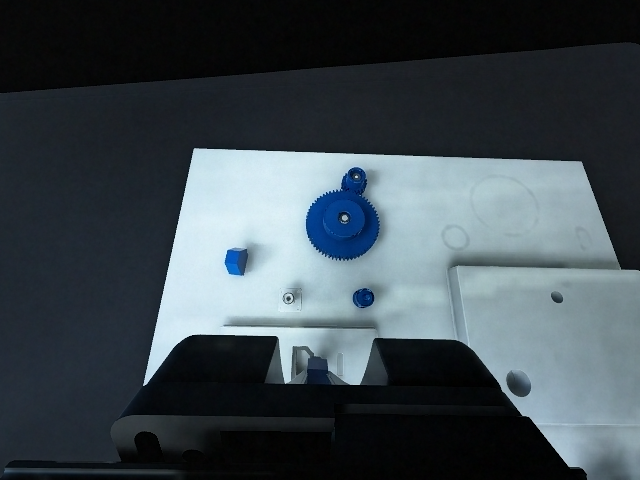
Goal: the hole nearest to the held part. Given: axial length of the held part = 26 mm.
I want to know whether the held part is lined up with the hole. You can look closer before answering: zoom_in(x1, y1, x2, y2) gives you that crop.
zoom_in(280, 330, 380, 430)
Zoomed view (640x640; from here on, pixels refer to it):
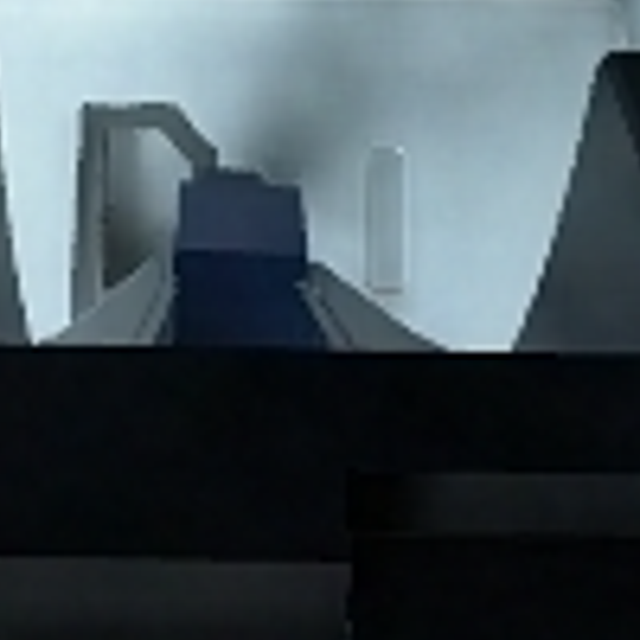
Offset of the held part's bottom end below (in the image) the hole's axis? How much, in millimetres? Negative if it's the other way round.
2
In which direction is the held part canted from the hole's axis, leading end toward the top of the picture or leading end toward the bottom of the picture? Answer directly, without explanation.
up
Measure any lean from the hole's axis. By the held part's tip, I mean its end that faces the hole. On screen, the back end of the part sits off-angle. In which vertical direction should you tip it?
Up
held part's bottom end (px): [233, 251]
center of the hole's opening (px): [142, 219]
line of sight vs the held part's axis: 21 degrees
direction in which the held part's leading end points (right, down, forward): [-0.02, 0.12, 0.99]
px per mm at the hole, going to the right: 9.1
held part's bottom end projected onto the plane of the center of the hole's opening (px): [232, 235]
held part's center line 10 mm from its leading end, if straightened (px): [235, 274]
